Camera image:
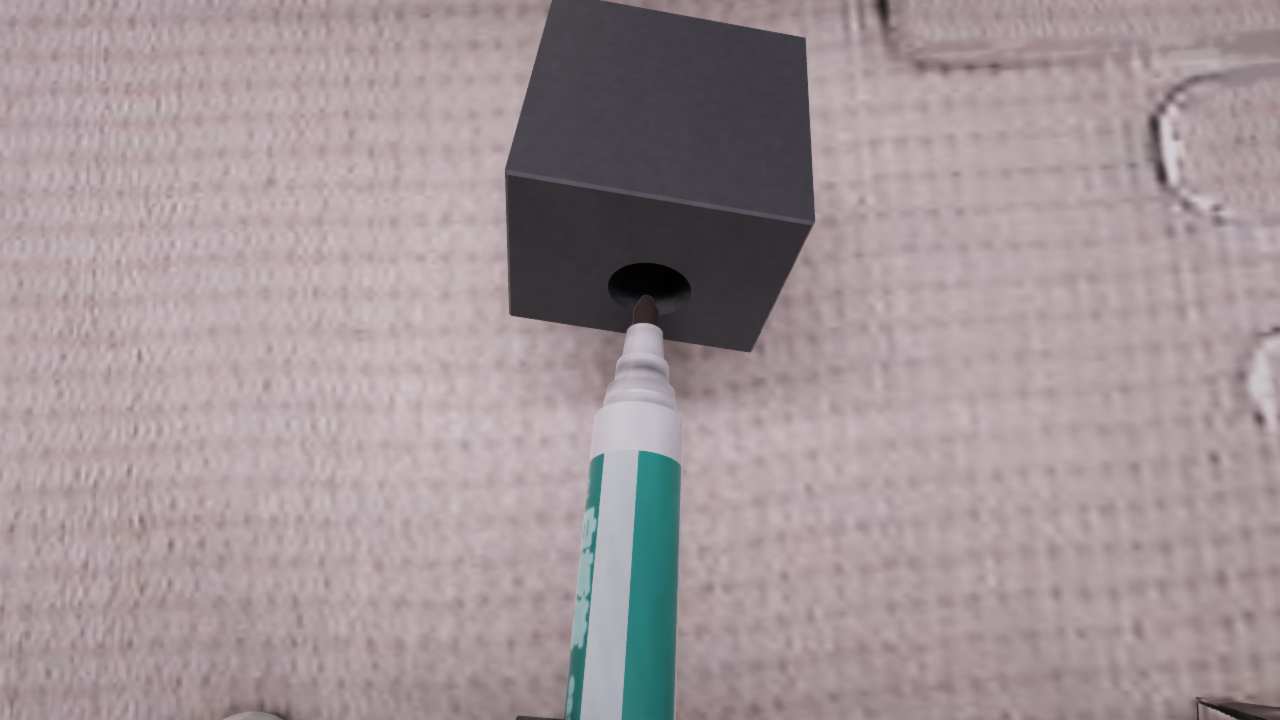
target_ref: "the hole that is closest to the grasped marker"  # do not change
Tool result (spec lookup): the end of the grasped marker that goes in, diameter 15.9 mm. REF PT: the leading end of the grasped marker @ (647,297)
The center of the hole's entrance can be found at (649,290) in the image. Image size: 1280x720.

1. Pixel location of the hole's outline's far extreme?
(646,315)
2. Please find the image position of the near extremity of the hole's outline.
(652,263)
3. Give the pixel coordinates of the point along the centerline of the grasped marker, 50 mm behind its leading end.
(630,552)
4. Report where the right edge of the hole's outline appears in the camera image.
(691,294)
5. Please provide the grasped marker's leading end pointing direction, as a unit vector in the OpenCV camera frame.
[0.06, -0.86, 0.51]
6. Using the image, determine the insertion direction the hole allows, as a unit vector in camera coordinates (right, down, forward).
[0.09, -0.84, 0.54]
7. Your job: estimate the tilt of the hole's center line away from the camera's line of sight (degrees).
52 degrees
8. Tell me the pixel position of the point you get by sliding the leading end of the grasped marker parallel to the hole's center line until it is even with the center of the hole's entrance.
(648,288)
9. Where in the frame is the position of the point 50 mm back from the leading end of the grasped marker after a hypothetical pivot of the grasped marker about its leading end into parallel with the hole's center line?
(619,547)
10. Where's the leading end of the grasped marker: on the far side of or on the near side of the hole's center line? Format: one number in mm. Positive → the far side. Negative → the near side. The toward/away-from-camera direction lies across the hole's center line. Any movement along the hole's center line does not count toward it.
-0.6
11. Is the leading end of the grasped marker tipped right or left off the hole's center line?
left
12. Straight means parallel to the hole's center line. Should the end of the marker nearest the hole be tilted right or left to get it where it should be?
right
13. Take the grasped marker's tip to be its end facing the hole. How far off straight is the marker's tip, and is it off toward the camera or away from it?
2°, toward the camera
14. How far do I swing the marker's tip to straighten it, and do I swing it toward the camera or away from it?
2°, away from the camera
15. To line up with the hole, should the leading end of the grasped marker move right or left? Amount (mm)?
right, 0.3 mm
